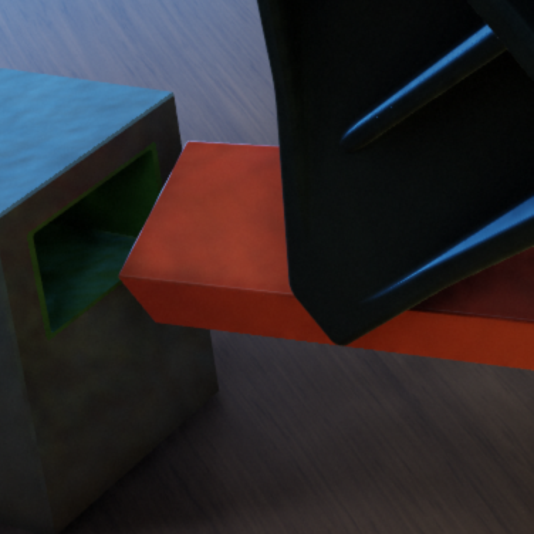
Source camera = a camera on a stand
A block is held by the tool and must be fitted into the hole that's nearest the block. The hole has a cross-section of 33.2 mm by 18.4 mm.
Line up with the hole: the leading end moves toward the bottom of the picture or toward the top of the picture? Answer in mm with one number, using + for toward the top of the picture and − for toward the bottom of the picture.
-3.5

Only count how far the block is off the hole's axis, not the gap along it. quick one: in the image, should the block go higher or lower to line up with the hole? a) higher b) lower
b

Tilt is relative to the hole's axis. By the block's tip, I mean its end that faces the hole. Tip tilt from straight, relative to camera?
3° away from the camera.

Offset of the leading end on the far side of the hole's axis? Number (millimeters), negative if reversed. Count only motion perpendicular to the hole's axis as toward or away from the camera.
5.4

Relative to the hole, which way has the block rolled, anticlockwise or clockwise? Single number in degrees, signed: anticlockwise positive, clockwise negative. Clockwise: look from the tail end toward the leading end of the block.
28

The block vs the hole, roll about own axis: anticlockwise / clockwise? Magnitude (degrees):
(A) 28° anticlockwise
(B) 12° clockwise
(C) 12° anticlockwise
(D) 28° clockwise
A

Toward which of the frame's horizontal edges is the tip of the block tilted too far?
Toward the bottom edge

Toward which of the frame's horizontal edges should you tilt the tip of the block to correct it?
Toward the top edge

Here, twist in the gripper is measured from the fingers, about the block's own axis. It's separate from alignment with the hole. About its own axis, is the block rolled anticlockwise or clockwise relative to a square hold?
Anticlockwise
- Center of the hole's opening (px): [102, 239]
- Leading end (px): [170, 231]
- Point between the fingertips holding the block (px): [360, 267]
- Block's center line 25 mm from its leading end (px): [295, 242]
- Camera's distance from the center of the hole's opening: 36.3 cm
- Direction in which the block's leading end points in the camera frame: [-0.76, -0.09, 0.64]
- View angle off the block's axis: 53°
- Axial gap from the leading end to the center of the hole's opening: 9.5 mm
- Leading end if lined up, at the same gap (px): [148, 248]
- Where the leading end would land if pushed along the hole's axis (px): [124, 222]
